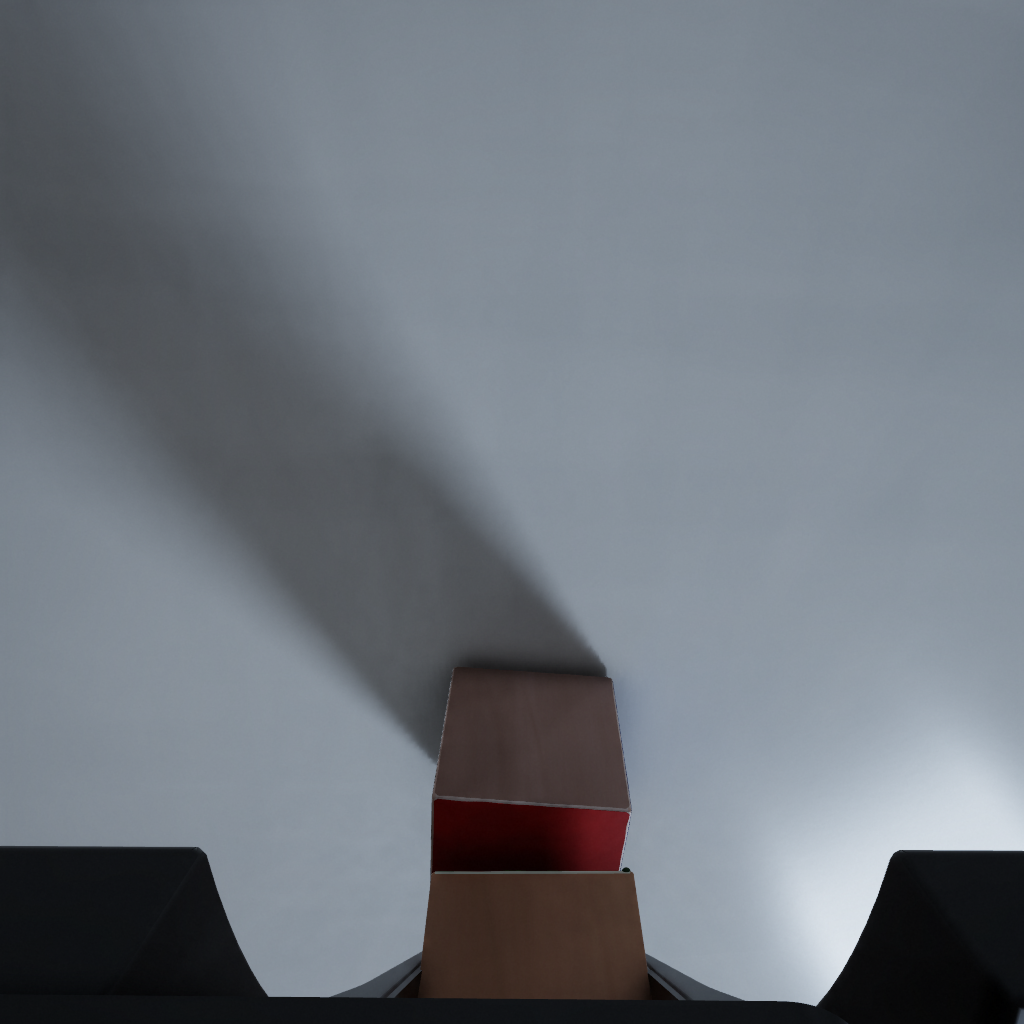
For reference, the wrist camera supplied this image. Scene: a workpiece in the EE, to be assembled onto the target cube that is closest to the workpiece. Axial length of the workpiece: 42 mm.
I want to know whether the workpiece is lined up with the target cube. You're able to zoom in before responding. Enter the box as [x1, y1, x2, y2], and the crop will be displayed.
[360, 644, 740, 1024]
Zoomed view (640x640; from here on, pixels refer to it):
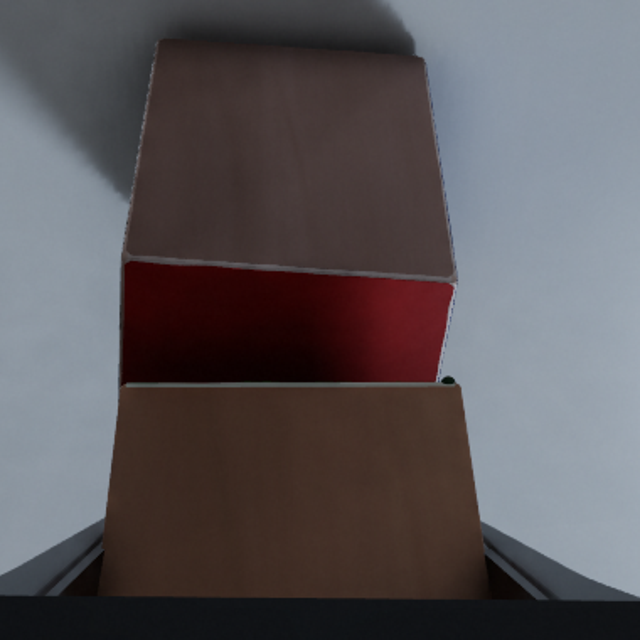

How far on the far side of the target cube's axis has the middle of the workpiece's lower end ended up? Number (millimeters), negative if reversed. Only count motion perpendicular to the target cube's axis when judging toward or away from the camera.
6

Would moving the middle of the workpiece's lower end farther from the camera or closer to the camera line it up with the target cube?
Closer

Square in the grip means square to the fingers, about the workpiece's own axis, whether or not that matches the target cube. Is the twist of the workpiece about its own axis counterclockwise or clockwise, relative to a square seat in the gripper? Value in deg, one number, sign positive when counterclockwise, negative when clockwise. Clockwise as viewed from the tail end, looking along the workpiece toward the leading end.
1

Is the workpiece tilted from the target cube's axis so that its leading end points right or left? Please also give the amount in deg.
Left, 1°

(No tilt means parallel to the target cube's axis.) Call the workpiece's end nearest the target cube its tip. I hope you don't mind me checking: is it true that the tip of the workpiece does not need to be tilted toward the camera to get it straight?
Yes

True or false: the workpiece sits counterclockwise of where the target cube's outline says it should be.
True.

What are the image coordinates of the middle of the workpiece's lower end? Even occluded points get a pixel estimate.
(291, 471)

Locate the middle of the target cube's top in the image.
(277, 383)

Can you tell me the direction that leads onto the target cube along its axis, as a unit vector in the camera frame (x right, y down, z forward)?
[0.03, -0.44, 0.90]

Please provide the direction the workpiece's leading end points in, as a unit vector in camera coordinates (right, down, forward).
[0.01, -0.50, 0.87]

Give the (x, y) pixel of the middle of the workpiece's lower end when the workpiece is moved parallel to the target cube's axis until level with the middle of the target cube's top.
(291, 414)

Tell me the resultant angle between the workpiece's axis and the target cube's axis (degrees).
4°
